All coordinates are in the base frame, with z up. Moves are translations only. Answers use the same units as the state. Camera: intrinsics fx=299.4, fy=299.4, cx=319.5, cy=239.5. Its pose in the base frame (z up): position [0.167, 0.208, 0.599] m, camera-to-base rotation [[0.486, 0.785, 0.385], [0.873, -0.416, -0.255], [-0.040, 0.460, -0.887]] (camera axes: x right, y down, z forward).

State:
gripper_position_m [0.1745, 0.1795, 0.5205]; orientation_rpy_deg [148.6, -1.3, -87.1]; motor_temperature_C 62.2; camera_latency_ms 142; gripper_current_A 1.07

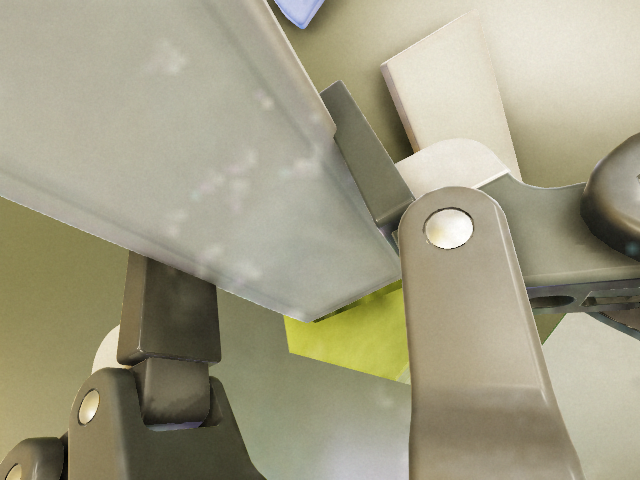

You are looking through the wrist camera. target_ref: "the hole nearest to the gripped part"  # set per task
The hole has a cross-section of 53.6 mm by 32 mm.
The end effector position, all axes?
[0.1745, 0.1795, 0.5205]

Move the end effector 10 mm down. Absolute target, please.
[0.1745, 0.1795, 0.5105]

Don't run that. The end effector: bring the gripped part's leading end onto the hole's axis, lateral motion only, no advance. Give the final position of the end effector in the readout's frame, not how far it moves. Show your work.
Now at [0.1745, 0.1795, 0.5205]
Move by [-0.0011, 0.0025, -0.0018]
x: 0.1745 - 0.0011 = 0.1734
y: 0.1795 + 0.0025 = 0.1820
z: 0.5205 - 0.0018 = 0.5187
Answer: [0.1734, 0.1820, 0.5187]
